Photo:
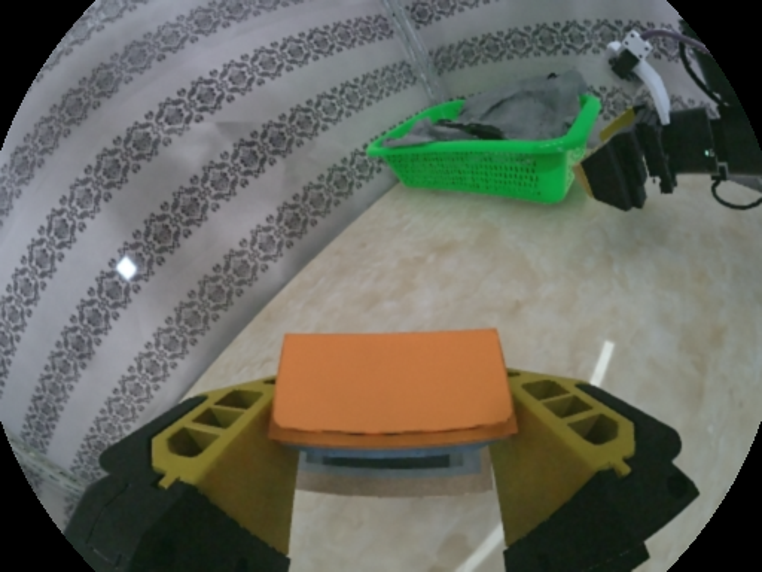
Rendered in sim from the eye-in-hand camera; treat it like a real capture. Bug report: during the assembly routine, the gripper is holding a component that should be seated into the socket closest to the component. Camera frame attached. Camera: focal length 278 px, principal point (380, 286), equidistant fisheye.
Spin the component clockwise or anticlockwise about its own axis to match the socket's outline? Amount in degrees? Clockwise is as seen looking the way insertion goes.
2° clockwise
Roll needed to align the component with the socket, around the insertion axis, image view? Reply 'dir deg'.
cw 2
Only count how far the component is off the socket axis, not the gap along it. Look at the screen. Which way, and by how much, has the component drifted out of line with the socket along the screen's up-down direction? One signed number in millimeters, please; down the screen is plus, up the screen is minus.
-2.3 mm
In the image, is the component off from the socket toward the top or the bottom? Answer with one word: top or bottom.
top
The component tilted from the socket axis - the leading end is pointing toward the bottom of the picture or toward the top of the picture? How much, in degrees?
1° down
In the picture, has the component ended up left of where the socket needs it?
No
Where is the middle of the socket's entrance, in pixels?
(385, 429)
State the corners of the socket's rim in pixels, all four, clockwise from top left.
(314, 387), (458, 389), (463, 466), (305, 462)
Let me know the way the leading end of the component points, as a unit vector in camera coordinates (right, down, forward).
[0.04, 0.63, 0.78]
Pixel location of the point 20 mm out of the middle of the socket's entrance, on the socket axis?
(383, 421)
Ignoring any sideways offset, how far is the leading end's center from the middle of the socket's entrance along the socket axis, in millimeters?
Unclear from nearly end-on: about 0 to 10 mm. A look from the side would settle it.
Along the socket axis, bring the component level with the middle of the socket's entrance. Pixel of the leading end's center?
(392, 424)
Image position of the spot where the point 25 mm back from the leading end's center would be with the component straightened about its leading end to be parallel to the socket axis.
(392, 407)
